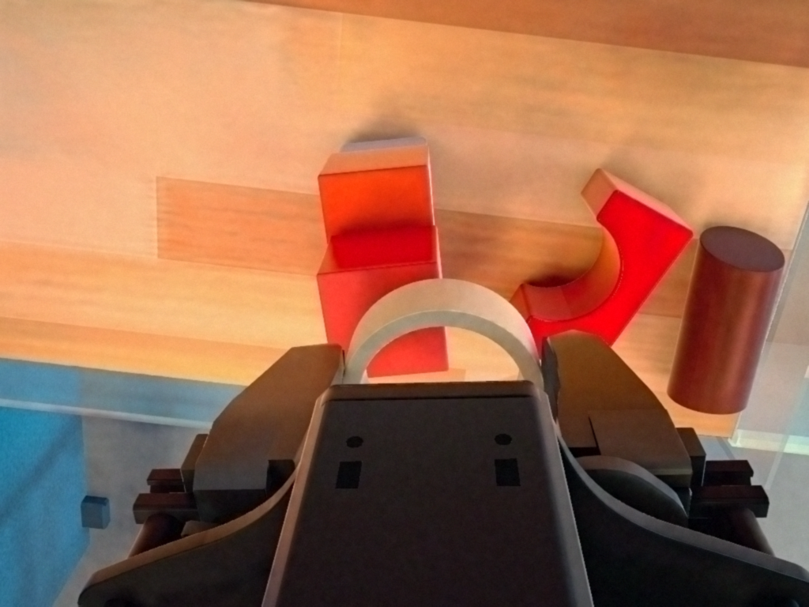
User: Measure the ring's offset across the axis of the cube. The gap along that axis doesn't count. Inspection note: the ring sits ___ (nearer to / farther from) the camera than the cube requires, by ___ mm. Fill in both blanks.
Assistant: Nearer to, 1.3 mm

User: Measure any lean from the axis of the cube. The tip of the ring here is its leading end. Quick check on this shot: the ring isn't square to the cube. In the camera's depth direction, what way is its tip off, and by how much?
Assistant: Toward the camera, 2°

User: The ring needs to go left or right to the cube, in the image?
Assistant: Left

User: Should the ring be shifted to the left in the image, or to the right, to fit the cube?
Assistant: It should be shifted to the left.
